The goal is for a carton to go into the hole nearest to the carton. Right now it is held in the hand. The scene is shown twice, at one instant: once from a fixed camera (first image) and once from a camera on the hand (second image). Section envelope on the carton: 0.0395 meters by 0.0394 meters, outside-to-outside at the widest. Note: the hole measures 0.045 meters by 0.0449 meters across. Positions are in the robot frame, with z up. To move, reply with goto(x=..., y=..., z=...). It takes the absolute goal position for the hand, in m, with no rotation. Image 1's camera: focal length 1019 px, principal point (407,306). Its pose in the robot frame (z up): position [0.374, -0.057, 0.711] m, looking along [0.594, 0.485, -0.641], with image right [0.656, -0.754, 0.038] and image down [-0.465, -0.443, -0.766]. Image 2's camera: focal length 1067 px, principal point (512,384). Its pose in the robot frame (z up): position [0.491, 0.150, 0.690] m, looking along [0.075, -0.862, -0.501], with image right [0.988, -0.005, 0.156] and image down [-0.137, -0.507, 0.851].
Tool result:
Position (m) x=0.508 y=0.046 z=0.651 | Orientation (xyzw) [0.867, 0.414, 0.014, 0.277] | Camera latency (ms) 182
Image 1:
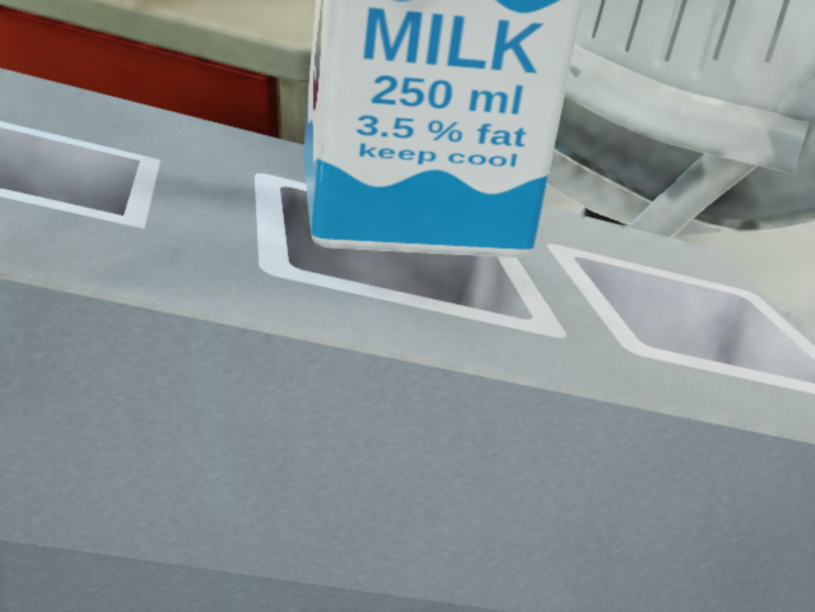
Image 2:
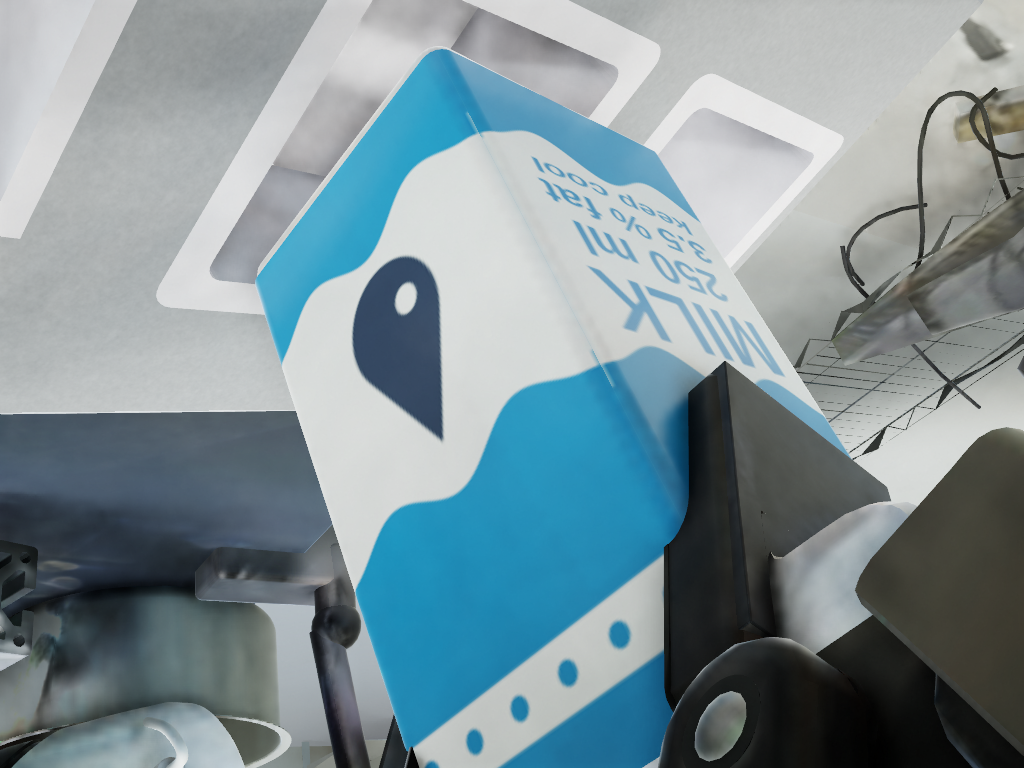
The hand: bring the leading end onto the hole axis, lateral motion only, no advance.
goto(x=0.508, y=0.046, z=0.651)
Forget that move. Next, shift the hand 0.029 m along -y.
goto(x=0.508, y=0.017, z=0.651)
